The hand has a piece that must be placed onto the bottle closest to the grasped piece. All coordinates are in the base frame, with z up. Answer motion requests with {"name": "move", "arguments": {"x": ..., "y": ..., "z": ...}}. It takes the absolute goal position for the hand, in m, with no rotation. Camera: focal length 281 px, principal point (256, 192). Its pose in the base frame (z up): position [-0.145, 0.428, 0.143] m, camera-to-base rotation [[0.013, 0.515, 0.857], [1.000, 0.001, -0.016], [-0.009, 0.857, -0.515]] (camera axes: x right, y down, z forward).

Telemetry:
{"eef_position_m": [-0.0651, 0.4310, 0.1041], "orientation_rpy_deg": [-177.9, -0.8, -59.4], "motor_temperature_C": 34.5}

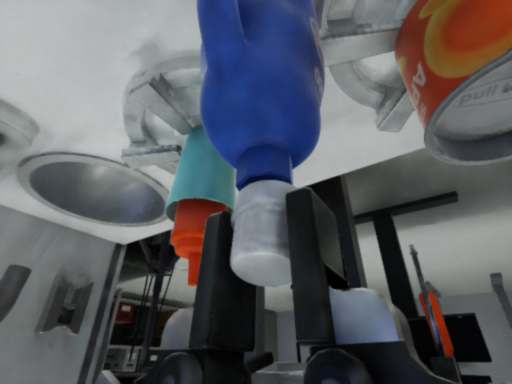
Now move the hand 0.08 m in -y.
{"name": "move", "arguments": {"x": -0.0651, "y": 0.3510, "z": 0.1041}}
